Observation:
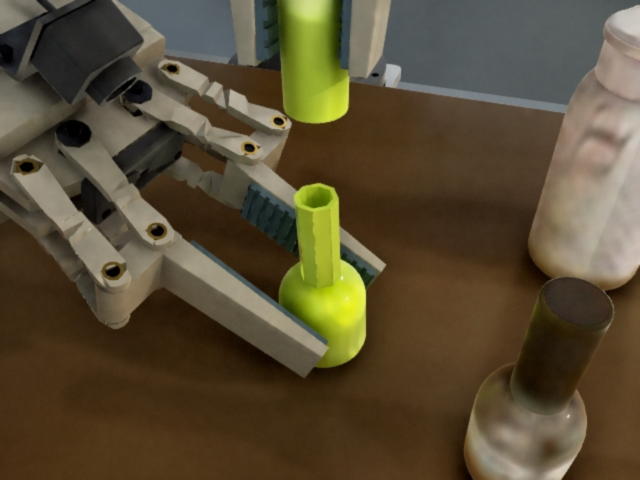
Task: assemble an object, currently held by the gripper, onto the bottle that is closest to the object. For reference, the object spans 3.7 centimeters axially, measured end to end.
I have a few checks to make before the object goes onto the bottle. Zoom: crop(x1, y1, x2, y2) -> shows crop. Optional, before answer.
crop(200, 0, 490, 290)
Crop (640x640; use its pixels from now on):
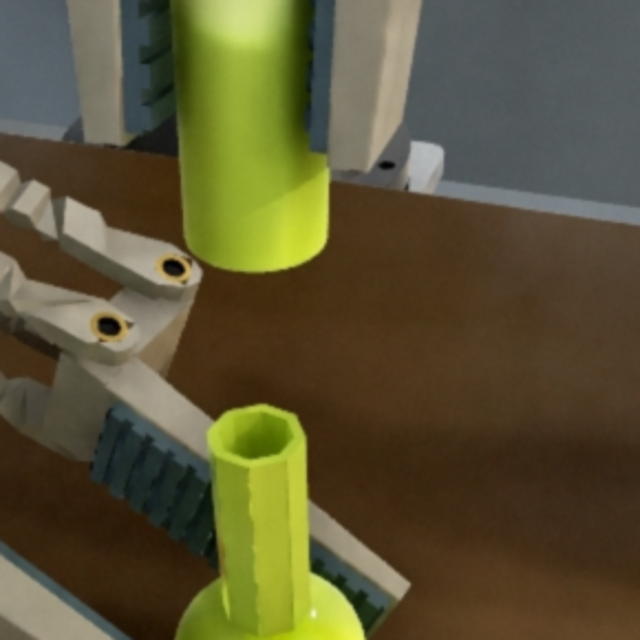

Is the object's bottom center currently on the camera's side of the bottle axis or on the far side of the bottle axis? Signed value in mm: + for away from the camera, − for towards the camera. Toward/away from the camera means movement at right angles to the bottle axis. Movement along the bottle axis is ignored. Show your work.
Bottom at (256, 241), bottle at (255, 434)
Gap along the axis ≈ 25.9 mm
Pushed straight on, it lands at (264, 415)
Its miss has a component of 18.7 px away from the camera
Scale that way ≈ 4.78 px/mm
Offset = 18.7 / 4.78 = 3.9 mm
Answer: 3.9

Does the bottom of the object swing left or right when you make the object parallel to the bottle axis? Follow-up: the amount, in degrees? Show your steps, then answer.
Bottom at (256, 241)
20 mm back along its center line: (253, 70)
If it were straight, that would be at (248, 75)
The difference has a component of 6.0 px right
At about 9.35 px/mm, that's 6.0 / 9.35 = 0.6 mm
Its top leans asin(0.6 / 20) = 2° that way, so its bottom points left
Answer: Right, 2°

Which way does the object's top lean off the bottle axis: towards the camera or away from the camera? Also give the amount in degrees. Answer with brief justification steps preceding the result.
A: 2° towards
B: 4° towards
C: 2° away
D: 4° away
If it were straight, the object would be seen about 60° from end-on
It's seen about 64° from end-on
Its top leans 64 - 60 = 4° away from the camera, so its bottom points towards the camera
Answer: D

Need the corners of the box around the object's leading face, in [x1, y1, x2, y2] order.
[185, 210, 327, 275]

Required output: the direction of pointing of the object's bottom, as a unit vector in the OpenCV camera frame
[0.01, 0.77, 0.64]

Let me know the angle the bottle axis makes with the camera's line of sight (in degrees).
51°

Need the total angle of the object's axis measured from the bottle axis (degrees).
4°
